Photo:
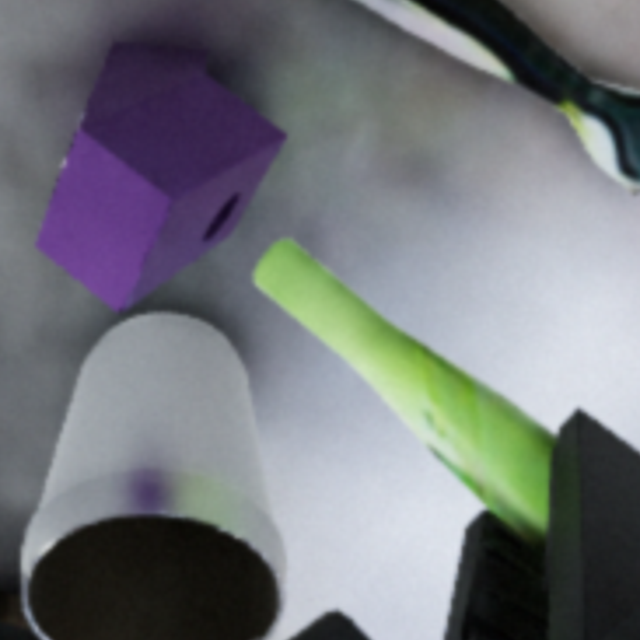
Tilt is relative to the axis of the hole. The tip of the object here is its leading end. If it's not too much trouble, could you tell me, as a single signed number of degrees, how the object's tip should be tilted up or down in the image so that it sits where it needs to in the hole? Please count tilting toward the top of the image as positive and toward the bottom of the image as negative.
-1.5°

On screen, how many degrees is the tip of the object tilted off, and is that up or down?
1.5°, up

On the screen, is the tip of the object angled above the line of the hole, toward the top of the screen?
Yes
